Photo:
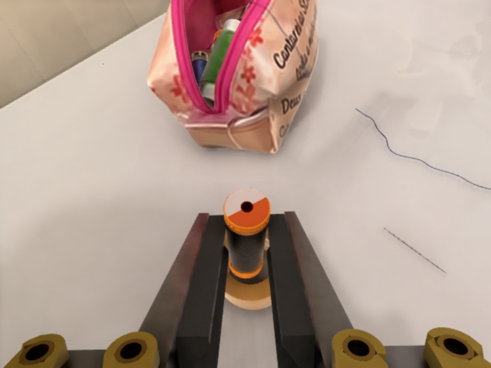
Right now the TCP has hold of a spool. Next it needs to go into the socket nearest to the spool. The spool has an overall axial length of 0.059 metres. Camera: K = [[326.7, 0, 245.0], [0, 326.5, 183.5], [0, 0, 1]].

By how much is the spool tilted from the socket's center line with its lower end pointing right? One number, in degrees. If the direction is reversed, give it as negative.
-5

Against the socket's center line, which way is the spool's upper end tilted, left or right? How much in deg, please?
right, 5°

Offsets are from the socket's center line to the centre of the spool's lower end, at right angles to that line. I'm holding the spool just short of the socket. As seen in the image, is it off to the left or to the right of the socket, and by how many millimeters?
To the left, 2.7 mm

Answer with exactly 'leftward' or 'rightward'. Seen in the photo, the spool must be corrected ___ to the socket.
rightward

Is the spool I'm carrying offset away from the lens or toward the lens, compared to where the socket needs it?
It's offset toward the lens.
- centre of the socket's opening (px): (249, 257)
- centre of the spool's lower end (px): (245, 261)
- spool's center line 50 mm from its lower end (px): (246, 217)
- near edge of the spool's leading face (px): (249, 278)
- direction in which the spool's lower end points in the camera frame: [-0.01, 0.55, 0.84]
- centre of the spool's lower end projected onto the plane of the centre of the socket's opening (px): (246, 263)
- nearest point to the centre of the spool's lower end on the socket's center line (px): (249, 255)
